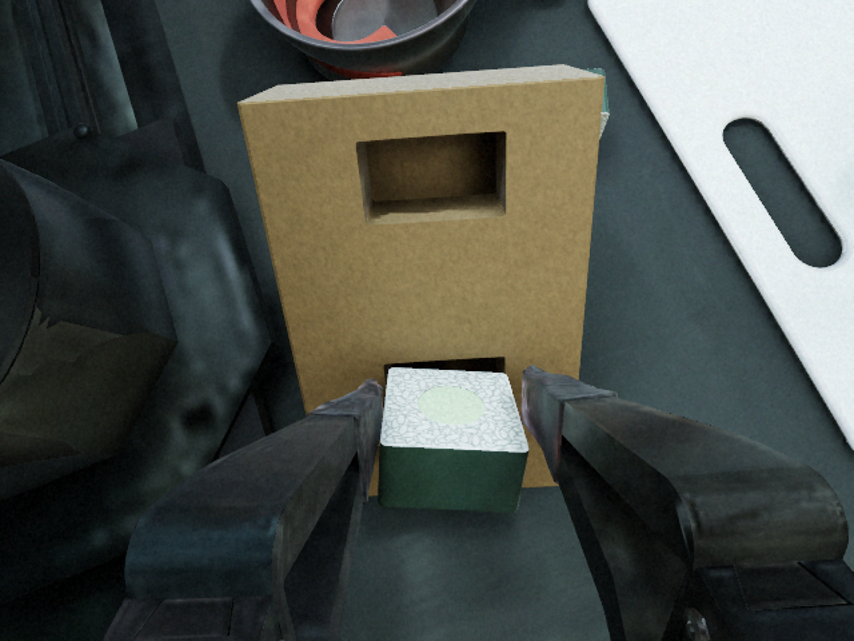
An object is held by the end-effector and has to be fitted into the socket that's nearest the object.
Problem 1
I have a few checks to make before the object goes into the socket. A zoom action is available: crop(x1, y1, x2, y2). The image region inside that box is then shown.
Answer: crop(270, 320, 520, 570)
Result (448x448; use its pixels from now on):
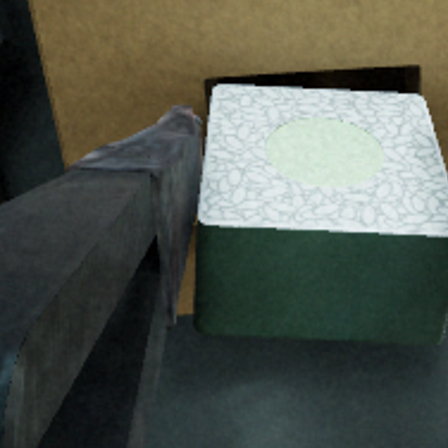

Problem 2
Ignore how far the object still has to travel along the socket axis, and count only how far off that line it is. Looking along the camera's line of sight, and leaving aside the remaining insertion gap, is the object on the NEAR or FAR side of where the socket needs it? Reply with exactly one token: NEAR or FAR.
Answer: FAR

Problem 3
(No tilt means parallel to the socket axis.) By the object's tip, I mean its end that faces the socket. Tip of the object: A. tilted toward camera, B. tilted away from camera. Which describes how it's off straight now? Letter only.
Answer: B

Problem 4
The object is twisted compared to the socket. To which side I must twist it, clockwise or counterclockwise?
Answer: Counterclockwise

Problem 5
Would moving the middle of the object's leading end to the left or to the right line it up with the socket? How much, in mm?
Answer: 0.3 mm right

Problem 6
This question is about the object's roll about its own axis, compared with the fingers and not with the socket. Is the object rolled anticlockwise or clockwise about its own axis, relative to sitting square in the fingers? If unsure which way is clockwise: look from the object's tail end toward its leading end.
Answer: clockwise
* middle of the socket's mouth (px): (314, 123)
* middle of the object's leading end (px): (313, 138)
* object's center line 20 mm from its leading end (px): (318, 211)
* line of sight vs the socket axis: 36.3°
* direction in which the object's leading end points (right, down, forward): [-0.01, -0.44, 0.90]
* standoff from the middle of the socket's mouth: 2.5 mm
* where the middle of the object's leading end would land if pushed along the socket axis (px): (313, 130)
